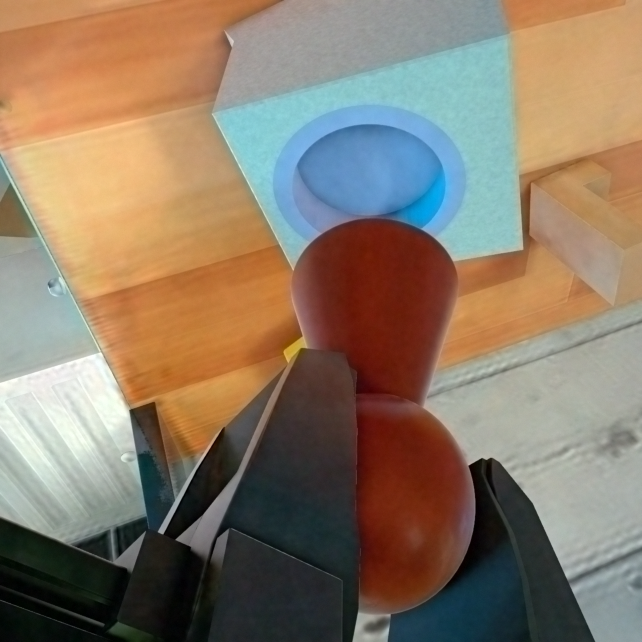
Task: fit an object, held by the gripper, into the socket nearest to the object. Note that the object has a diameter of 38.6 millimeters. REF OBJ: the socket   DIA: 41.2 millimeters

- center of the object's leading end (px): (373, 289)
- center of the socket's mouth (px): (367, 191)
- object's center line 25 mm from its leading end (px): (373, 362)
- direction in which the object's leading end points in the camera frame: [0.07, -0.62, 0.78]
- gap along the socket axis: 34.7 mm
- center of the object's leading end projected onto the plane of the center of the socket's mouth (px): (374, 191)
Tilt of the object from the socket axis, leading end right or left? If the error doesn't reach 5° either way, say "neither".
neither
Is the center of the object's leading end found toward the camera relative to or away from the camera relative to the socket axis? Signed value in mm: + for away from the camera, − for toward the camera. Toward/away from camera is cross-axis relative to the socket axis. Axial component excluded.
0.2
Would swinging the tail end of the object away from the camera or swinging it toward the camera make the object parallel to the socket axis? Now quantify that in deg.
14° away
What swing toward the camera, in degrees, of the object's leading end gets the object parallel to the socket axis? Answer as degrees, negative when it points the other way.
14
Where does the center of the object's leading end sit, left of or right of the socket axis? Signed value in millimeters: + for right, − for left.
1.7
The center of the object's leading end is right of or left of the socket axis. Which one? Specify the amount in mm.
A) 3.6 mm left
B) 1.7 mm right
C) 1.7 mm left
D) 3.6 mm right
B
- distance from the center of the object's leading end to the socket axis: 1.7 mm
